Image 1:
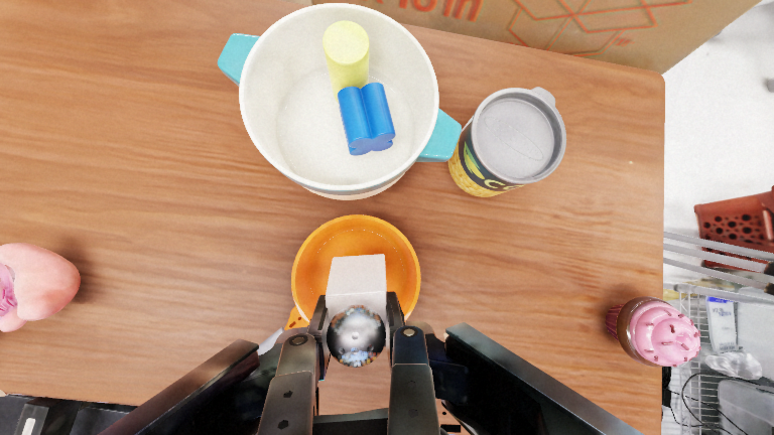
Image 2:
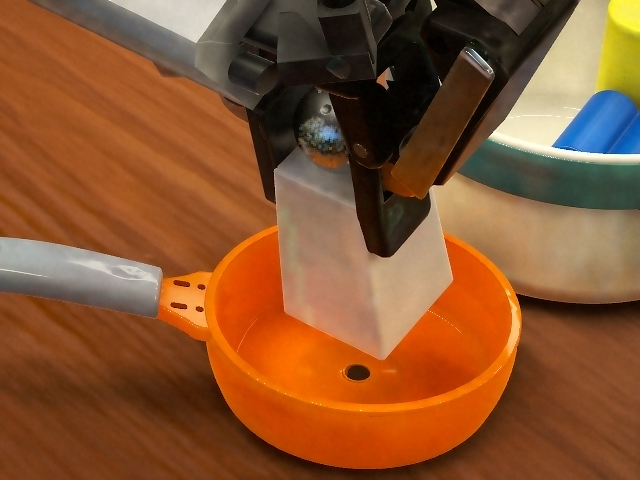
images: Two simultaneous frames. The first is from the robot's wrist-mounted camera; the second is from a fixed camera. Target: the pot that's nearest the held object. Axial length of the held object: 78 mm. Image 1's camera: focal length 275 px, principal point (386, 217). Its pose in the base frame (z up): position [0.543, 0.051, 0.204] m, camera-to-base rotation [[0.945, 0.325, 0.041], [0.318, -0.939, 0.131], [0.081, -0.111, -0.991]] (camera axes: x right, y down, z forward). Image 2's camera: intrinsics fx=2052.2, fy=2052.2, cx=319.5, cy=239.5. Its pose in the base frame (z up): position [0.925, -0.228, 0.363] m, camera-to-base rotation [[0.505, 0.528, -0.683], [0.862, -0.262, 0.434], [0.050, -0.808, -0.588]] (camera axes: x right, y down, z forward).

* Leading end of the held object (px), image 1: (360, 279)
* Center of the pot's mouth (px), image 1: (357, 278)
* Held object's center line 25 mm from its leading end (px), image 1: (359, 295)
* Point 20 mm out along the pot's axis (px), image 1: (356, 282)
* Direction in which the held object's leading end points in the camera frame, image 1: [-0.07, -0.14, 0.99]
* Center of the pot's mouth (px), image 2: (363, 307)
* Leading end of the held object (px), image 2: (369, 297)
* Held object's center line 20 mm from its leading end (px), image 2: (362, 249)
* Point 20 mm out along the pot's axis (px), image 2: (367, 250)
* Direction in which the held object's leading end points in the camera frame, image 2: [0.12, 0.68, 0.72]
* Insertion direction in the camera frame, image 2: [-0.05, 0.81, 0.59]
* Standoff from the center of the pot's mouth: 4.7 mm
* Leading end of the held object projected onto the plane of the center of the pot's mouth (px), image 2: (368, 310)
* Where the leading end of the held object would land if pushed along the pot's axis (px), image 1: (360, 279)
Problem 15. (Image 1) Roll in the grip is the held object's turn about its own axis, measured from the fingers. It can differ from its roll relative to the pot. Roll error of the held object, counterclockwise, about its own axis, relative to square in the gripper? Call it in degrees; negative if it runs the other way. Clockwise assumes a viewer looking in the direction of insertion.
+1
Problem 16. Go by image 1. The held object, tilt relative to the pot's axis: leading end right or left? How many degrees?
0 deg
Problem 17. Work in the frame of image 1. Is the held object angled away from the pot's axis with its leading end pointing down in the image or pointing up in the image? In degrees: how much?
14 deg up
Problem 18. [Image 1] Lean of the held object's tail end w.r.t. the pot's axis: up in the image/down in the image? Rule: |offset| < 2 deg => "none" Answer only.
Down
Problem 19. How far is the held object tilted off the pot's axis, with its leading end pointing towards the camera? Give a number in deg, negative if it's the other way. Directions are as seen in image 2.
-11
